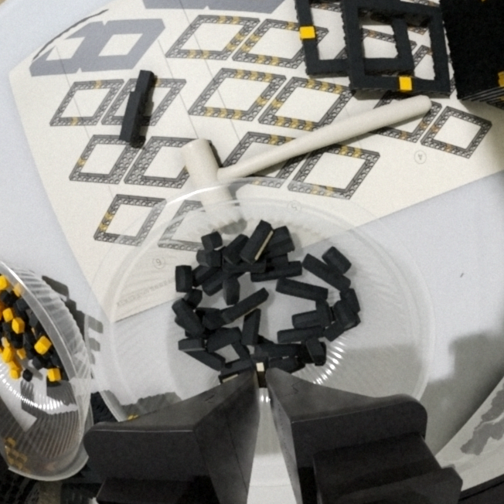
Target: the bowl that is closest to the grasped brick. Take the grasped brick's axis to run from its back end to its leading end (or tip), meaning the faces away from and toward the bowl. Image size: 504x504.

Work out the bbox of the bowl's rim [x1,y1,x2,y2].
[99, 199, 423, 480]
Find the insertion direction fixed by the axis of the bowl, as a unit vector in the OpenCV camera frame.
[-0.05, -0.25, 0.97]
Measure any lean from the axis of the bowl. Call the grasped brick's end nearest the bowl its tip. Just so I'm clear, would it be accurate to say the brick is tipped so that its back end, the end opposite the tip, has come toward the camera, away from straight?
Yes
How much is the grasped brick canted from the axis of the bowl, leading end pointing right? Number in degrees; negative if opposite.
0
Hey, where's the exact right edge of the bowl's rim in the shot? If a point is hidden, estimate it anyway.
[419, 374]
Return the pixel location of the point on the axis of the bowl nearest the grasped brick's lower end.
[258, 381]
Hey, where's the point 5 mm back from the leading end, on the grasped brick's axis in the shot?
[261, 372]
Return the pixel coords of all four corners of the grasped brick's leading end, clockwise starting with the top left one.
[249, 353], [268, 350], [273, 382], [255, 384]
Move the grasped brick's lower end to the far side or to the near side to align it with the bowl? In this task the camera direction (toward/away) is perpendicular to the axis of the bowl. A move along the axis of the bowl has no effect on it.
far side
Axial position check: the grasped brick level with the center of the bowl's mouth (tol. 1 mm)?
no
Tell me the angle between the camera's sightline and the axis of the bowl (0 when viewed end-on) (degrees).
34°
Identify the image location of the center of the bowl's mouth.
[259, 375]
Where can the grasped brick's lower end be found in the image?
[261, 368]
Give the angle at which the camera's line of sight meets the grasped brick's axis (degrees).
22°
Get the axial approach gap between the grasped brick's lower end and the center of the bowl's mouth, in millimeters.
4 mm
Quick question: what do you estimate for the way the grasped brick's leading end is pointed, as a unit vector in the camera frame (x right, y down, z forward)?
[-0.06, -0.06, 1.00]
